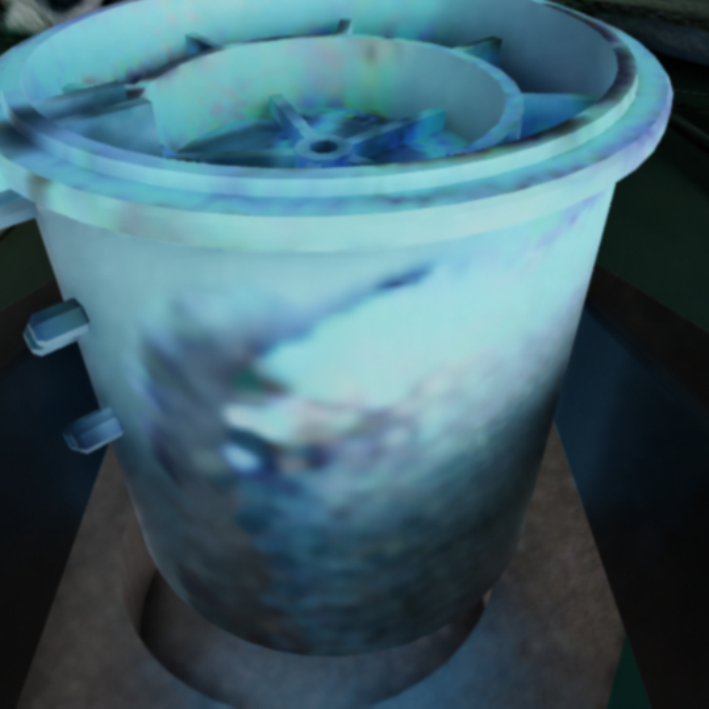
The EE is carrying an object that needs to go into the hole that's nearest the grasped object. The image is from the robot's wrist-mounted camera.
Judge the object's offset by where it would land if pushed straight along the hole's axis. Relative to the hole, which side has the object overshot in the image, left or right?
Right
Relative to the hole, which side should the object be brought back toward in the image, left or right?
Left
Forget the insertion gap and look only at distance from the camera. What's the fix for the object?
Move it away from the camera.
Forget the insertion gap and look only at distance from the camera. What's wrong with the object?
Too close to the camera.
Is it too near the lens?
Yes
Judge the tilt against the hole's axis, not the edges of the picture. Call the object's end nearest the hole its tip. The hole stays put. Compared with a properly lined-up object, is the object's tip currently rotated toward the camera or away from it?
The tip is rotated 7° away from the camera.
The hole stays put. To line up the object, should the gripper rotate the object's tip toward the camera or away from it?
Rotate the tip 7° toward the camera.
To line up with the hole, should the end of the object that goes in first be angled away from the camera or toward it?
toward
